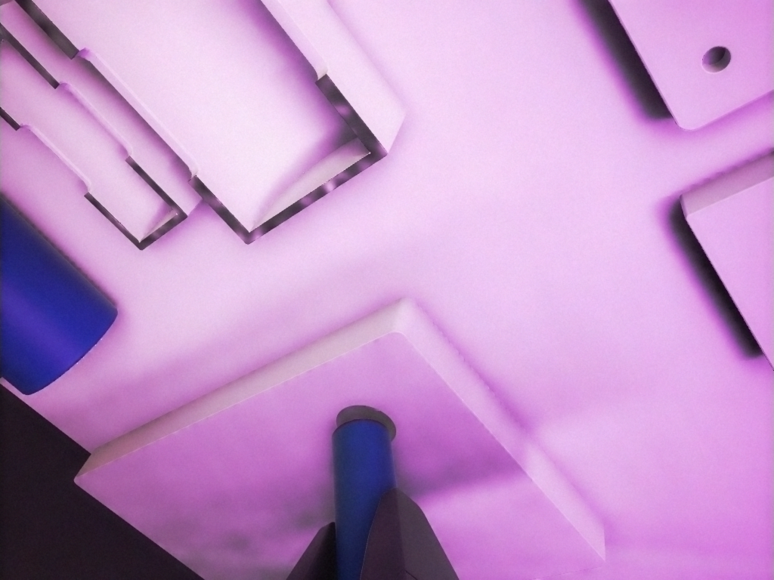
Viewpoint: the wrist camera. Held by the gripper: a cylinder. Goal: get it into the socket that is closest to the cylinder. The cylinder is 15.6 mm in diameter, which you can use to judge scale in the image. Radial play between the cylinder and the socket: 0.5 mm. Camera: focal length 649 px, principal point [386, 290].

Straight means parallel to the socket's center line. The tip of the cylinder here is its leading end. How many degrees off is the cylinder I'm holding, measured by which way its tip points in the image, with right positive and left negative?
-17°

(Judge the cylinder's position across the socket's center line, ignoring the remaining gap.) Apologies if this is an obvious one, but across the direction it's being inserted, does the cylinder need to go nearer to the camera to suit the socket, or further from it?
further

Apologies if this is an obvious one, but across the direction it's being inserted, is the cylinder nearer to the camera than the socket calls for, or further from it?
nearer
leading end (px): [360, 436]
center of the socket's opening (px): [365, 427]
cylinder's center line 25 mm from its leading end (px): [368, 520]
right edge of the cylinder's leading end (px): [389, 438]
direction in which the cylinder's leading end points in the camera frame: [-0.10, -0.61, 0.79]
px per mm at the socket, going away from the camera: 2.3
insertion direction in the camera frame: [0.21, -0.60, 0.77]
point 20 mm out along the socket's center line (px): [347, 487]
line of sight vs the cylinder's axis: 51°
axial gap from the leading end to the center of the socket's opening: 5.9 mm
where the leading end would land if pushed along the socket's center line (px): [365, 420]
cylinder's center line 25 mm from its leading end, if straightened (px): [335, 518]
